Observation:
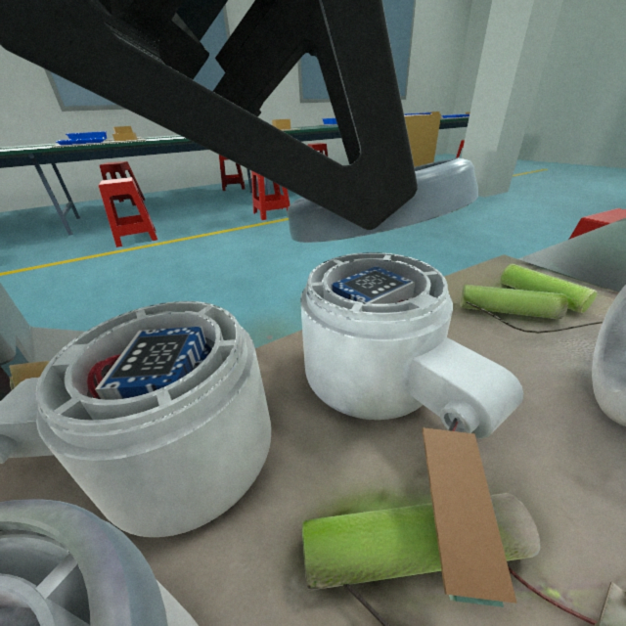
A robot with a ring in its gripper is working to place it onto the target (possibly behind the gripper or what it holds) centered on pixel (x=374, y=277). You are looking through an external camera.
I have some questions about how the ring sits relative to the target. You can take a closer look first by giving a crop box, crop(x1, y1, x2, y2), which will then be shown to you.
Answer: crop(270, 120, 570, 420)
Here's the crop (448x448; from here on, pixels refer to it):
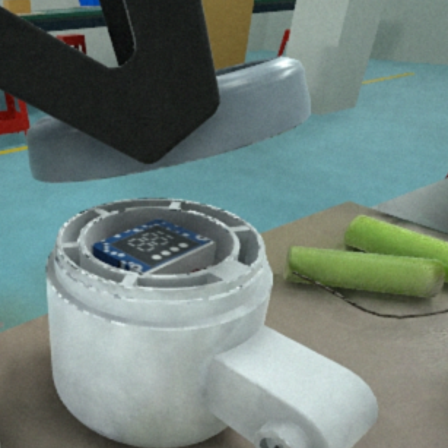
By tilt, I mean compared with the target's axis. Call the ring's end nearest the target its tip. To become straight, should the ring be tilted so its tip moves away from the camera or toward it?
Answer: It should be tilted so its tip moves away from the camera.
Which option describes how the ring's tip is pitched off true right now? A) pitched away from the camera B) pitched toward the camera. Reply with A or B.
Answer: B
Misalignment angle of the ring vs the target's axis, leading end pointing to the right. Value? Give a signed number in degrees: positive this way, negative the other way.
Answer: 13.0
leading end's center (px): (160, 143)
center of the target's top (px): (156, 235)
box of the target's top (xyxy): [56, 197, 264, 290]
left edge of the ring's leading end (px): (36, 171)
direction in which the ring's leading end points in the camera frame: [0.24, 0.89, 0.38]
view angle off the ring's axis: 82.3 degrees
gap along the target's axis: 23 mm
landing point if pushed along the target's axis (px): (153, 236)
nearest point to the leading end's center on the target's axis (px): (163, 143)
